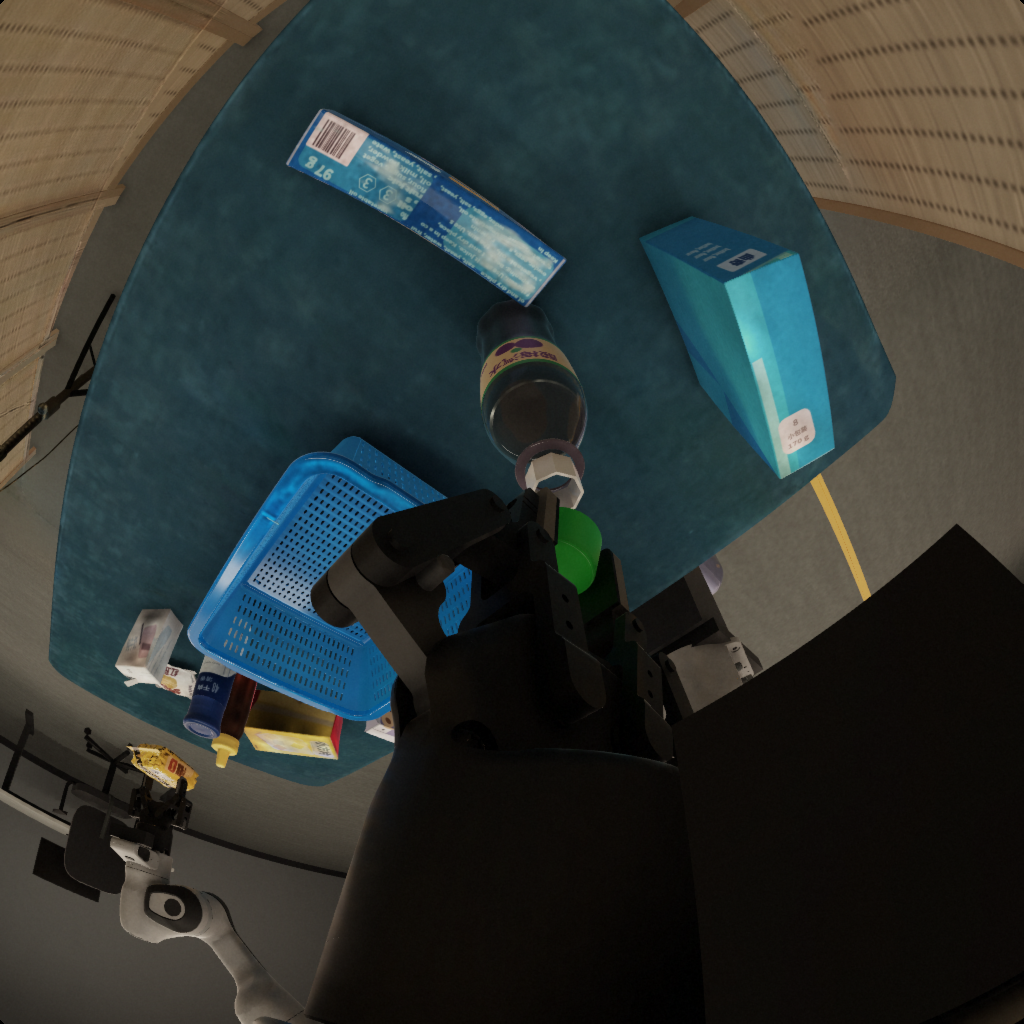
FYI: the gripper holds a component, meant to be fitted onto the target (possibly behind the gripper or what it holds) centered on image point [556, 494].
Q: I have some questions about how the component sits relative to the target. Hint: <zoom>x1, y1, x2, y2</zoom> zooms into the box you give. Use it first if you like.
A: <zoom>480, 390, 660, 570</zoom>
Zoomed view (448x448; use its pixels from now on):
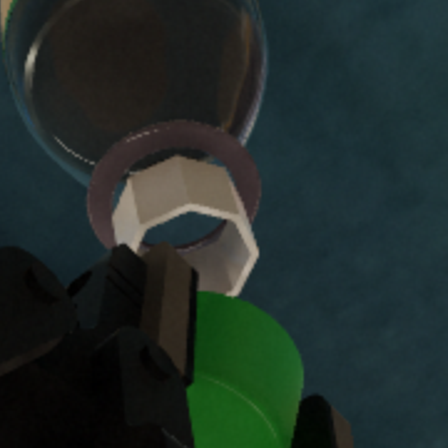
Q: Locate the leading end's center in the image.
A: [208, 369]
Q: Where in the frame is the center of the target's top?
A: [190, 260]
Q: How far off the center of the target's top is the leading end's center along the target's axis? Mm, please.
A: 32 mm
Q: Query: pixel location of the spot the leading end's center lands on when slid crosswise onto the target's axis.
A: [220, 380]
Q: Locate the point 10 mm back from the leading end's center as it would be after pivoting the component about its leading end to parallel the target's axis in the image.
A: [219, 413]
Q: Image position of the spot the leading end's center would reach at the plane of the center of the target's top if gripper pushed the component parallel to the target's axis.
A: [179, 250]
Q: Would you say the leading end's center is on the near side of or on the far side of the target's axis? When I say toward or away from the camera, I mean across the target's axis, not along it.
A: Near side
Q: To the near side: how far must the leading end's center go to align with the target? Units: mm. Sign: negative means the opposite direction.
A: -3
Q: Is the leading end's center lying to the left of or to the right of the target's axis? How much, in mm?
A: 1 mm left
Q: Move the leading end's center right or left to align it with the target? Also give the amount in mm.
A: 1 mm right
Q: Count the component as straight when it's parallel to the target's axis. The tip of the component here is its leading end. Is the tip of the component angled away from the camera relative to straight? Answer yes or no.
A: yes
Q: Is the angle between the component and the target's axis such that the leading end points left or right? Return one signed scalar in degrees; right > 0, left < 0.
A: 19
